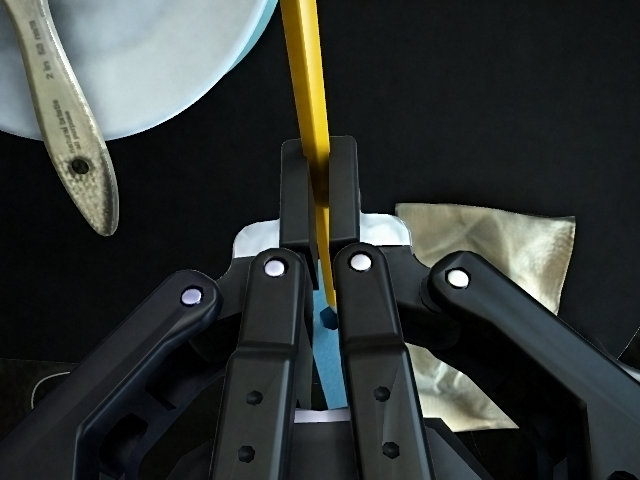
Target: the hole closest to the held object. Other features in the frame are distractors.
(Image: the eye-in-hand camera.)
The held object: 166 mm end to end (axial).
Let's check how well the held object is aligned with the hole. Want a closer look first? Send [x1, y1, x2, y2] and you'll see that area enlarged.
[290, 250, 390, 350]
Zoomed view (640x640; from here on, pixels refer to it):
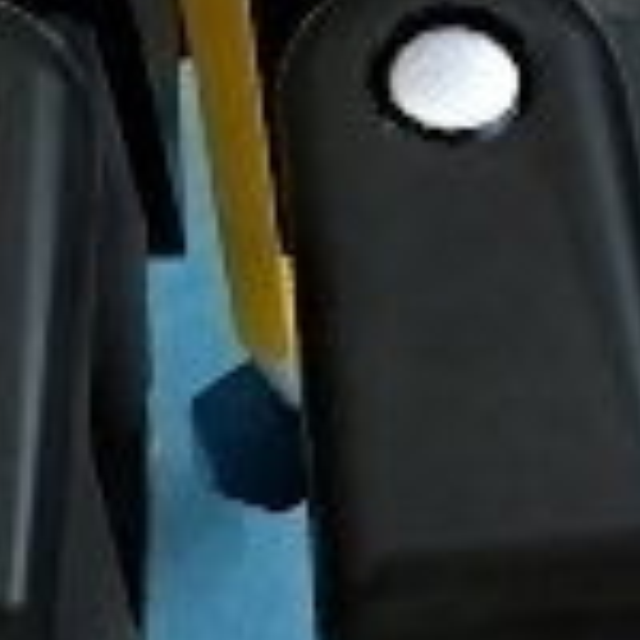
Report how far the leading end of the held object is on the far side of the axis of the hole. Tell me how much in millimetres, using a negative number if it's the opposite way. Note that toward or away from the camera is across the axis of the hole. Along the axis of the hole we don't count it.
-1
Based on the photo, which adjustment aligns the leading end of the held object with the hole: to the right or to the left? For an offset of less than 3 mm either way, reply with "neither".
neither
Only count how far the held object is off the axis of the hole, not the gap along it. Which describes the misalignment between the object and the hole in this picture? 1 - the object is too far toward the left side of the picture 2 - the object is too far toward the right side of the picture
2
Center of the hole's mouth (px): (273,430)
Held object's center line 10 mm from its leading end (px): (291,338)
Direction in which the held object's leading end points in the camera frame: [0.09, 0.59, 0.81]
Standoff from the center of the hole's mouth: 3 mm
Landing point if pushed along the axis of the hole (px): (305,430)
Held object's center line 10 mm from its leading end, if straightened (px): (281,339)
